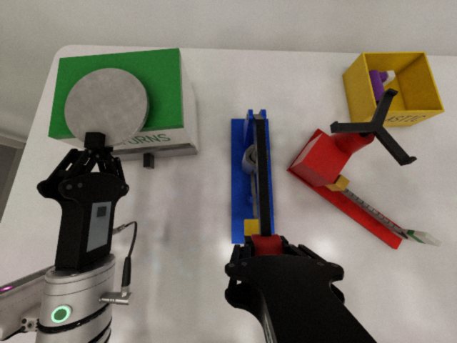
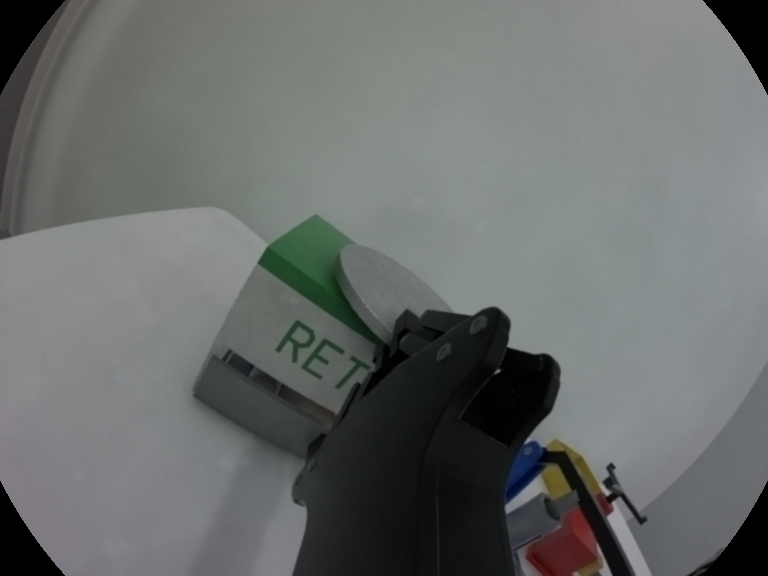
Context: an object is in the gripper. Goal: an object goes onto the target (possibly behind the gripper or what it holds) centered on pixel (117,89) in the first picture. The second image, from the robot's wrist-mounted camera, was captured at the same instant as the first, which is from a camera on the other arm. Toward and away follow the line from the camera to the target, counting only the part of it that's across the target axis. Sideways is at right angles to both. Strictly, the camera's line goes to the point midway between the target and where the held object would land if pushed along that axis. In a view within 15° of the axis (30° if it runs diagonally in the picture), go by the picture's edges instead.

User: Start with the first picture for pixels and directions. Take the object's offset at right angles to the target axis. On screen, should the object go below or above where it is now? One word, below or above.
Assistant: above
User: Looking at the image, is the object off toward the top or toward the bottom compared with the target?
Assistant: It's off toward the bottom of the image.
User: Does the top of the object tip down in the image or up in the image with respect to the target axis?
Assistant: Down
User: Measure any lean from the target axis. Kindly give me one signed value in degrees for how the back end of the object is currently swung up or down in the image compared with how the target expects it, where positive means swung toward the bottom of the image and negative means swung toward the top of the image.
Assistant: +3.7°
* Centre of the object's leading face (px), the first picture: (109, 108)
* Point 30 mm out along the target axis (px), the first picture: (99, 70)
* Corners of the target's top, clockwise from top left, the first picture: (59, 57), (179, 47), (182, 124), (47, 136)
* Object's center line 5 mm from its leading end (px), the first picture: (106, 106)
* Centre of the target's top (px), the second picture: (402, 300)
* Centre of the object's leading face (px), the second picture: (410, 310)
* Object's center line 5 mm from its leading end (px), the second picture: (416, 304)
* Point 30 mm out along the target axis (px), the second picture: (431, 267)
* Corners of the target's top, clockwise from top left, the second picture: (266, 245), (315, 213), (463, 324), (512, 411)
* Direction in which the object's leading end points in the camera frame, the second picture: [-0.61, 0.72, 0.33]
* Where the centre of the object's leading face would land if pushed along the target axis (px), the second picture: (403, 319)
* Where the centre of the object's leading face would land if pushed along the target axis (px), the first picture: (113, 111)
